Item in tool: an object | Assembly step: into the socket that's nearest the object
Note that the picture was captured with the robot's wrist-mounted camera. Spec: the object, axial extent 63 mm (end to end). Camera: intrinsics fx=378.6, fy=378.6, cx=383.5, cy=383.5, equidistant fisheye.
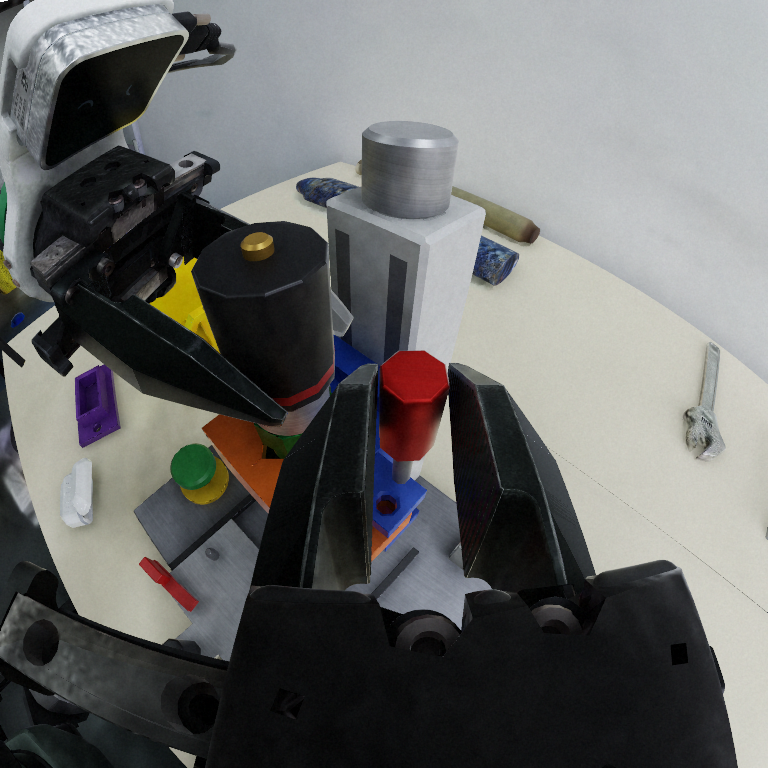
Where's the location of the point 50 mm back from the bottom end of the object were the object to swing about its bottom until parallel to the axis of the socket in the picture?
(415,399)

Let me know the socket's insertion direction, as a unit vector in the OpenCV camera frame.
[-0.04, 0.62, 0.78]

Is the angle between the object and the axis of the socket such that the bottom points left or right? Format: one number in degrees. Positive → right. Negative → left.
1

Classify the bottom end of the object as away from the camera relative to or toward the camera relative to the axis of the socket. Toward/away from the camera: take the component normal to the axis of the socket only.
away

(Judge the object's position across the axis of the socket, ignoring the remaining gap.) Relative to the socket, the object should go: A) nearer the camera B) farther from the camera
A

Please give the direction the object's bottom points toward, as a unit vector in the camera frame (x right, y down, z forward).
[-0.01, 0.59, 0.81]

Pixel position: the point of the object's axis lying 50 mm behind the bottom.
(410,406)

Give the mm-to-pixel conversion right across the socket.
2.8

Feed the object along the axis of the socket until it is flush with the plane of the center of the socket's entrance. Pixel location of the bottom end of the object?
(399,485)

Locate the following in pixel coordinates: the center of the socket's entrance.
(386,503)

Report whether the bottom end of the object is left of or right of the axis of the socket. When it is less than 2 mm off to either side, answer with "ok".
right

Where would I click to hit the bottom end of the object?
(399,480)

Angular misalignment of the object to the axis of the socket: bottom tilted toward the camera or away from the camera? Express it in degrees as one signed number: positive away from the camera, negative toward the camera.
3
